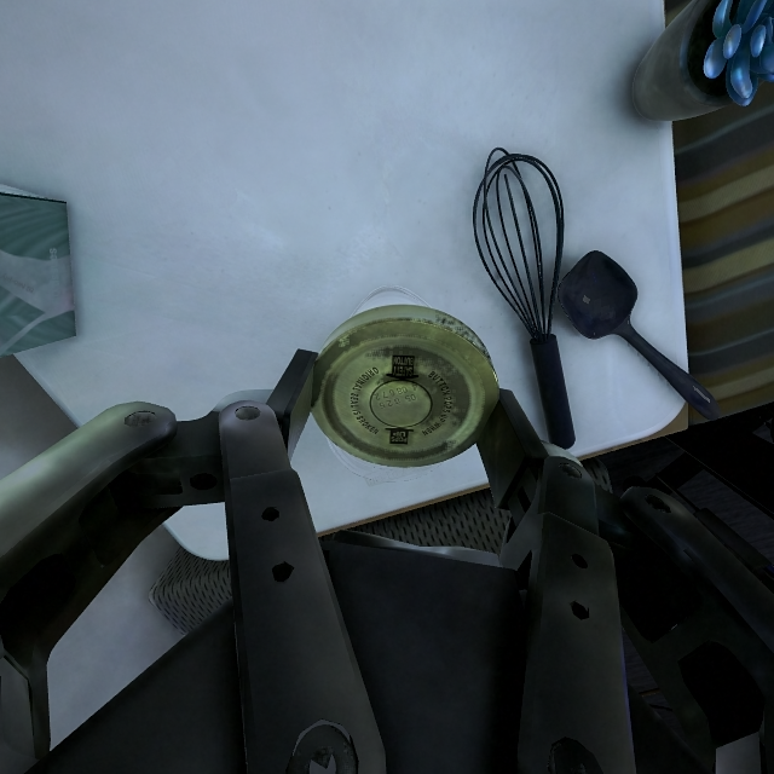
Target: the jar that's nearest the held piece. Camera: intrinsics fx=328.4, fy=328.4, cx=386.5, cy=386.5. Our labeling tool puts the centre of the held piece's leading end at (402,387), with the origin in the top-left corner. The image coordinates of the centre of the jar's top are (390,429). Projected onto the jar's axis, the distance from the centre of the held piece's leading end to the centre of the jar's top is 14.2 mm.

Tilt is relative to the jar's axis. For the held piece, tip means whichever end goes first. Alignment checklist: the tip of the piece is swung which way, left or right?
right
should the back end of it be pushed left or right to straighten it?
right
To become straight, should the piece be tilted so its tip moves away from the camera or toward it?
It should be tilted so its tip moves away from the camera.
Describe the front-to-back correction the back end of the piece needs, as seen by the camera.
Leaning toward the camera
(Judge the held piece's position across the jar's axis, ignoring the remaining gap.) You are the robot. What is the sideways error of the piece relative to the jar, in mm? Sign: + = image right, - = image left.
+4.6 mm
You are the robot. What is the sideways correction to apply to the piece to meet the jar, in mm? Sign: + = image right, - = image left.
-4.6 mm
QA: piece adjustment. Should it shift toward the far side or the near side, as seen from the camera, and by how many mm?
Far side, 25.9 mm
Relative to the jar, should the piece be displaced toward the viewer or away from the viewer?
Away from the viewer
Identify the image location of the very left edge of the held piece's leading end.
(314,385)
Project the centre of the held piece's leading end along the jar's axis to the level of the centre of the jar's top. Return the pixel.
(401,374)
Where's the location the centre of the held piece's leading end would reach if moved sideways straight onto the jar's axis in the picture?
(389,447)
